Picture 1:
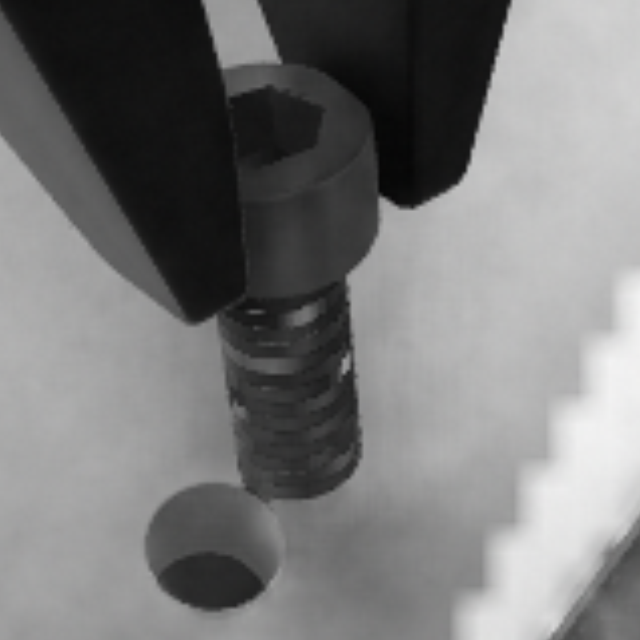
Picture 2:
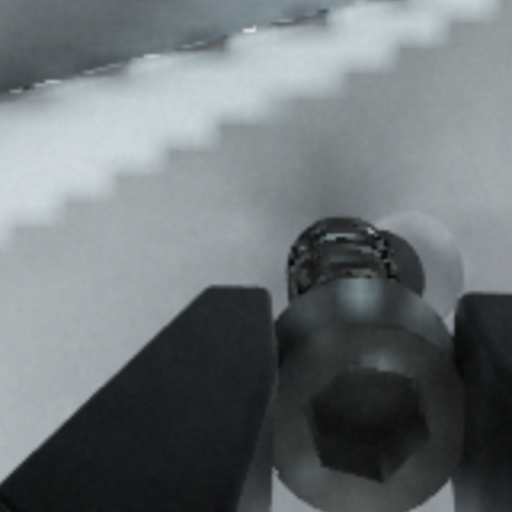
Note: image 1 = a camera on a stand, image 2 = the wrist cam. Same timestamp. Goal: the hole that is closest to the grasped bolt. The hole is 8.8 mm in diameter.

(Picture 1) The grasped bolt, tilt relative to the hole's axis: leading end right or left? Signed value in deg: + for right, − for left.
+11
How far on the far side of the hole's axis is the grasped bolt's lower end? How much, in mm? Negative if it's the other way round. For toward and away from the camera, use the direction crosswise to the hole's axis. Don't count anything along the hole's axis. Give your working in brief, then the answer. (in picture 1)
Picture 1: leading end at (300,458), hole at (215,546)
Picture 2: leading end at (339,266), hole at (408,270)
Let g be the gap along the axis, d the offset away from picture 1's camera, and s the offset to the right in picture 1
s ≈ 4.7 mm
In picture 1 it looks 6.4 mm out along the axis: 0.34 g + 0.94 d - 0.04 s = 6.4
In picture 2 it looks -4.9 mm out along the axis: 0.22 g - 0.84 d - 0.49 s = -4.9
Solving: g = 6.3 mm, d = 4.7 mm
Answer: +4.7
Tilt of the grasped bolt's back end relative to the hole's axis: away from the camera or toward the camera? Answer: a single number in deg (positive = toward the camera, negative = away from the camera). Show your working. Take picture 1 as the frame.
Leading end at (300,458)
20 mm back along its center line: (274,232)
If it were straight, that would be at (325,333)
The difference has a component of 103.2 px away from the camera
At about 14.95 px/mm, that's 103.2 / 14.95 = 6.9 mm
Its back end leans asin(6.9 / 20) = 20° that way, so its leading end points toward the camera
Answer: -20
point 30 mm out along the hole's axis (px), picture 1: (235,367)
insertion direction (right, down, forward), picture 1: [-0.23, 0.39, 0.89]
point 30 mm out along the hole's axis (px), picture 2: (507,243)
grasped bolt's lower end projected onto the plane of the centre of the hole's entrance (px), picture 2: (326,270)
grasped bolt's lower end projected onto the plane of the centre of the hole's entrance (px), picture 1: (293,492)
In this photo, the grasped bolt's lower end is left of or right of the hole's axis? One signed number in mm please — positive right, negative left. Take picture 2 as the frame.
-6.7
